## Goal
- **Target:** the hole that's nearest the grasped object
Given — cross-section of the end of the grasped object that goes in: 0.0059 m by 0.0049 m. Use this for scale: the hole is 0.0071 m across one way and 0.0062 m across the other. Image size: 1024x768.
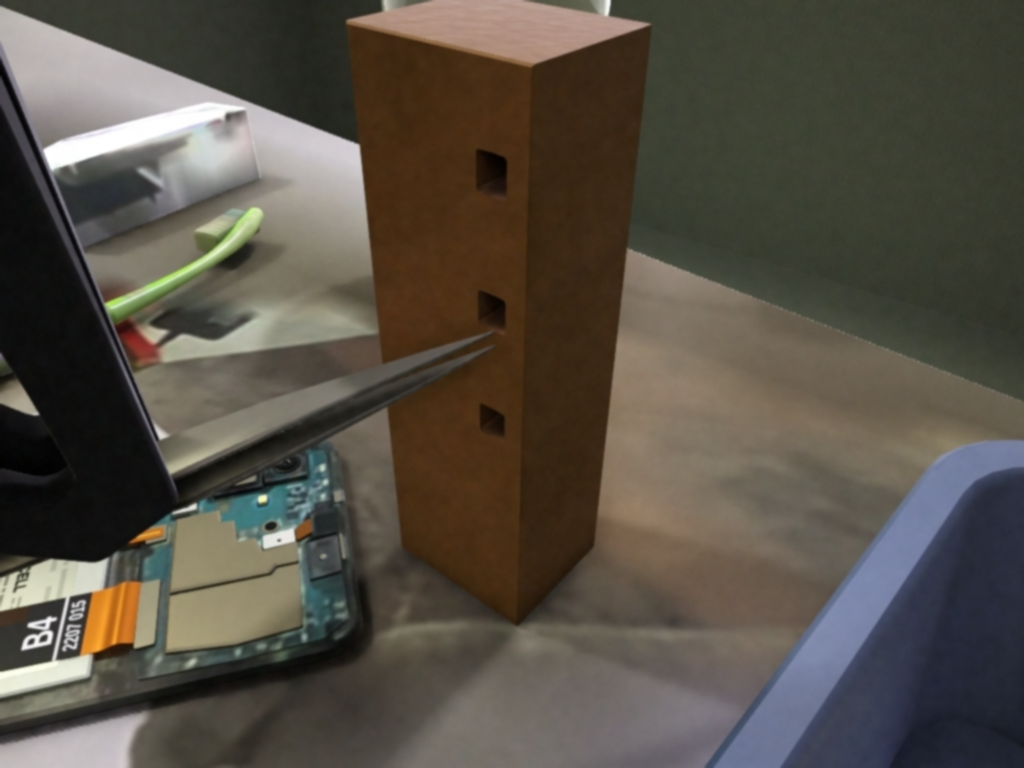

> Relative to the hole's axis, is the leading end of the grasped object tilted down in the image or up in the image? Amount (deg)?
down, 10°
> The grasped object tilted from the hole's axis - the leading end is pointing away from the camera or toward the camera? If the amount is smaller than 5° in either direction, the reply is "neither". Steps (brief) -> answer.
If it were straight, the grasped object would be seen about 50° from end-on
It's seen about 71° from end-on
Its back end leans 71 - 50 = 21° away from the camera, so its leading end points toward the camera
So: toward
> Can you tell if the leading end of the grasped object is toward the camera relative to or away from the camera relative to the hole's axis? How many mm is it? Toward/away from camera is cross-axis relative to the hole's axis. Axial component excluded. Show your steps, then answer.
Leading end at x=494, y=339, hole at x=491, y=312
Gap along the axis ≈ 0.6 mm
Pushed straight in, it lands at x=496, y=337
Its miss has a component of 9.3 px away from the camera
Scale that way ≈ 3.73 px/mm
Offset = 9.3 / 3.73 = 2.5 mm
So: away, 2.5 mm
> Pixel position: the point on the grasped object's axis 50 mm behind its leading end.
x=209, y=458
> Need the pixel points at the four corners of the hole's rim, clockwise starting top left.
x=477, y=288, x=505, y=300, x=505, y=336, x=478, y=324
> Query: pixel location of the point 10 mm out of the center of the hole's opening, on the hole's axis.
x=452, y=337
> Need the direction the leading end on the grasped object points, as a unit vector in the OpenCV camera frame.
[0.87, -0.38, 0.32]
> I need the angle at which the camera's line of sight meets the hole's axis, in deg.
50°
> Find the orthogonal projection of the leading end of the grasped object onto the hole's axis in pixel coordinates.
x=489, y=314
